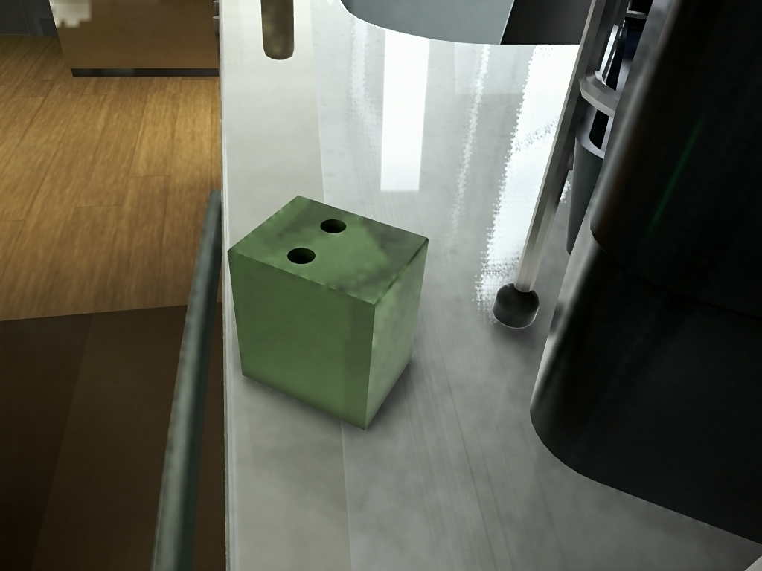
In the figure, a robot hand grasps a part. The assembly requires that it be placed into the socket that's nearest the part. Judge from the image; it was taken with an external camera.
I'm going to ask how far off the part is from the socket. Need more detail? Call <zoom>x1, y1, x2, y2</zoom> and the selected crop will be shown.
<zoom>160, 0, 490, 330</zoom>
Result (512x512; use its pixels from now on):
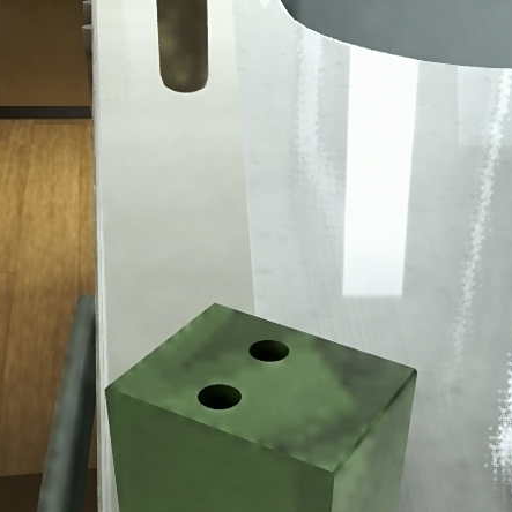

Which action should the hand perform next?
Move the part 3.4 mm to the right and 1.9 mm toward the viewer. Then guide it straight in.

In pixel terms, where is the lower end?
[184, 88]

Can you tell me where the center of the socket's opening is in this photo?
[219, 396]

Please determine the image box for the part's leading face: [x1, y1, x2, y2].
[161, 80, 208, 96]

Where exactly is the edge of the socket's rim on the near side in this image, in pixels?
[220, 409]

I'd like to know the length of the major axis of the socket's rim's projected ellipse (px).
44 px

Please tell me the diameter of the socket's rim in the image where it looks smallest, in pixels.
25 px

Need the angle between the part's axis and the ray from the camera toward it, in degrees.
72.3°

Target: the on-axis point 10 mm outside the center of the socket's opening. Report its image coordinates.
[218, 341]

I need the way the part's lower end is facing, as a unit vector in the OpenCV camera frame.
[-0.08, 0.77, 0.63]

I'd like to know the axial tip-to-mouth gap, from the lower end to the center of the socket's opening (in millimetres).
45.5 mm

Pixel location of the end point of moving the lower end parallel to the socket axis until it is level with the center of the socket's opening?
[197, 389]

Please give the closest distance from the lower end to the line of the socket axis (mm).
3.9 mm
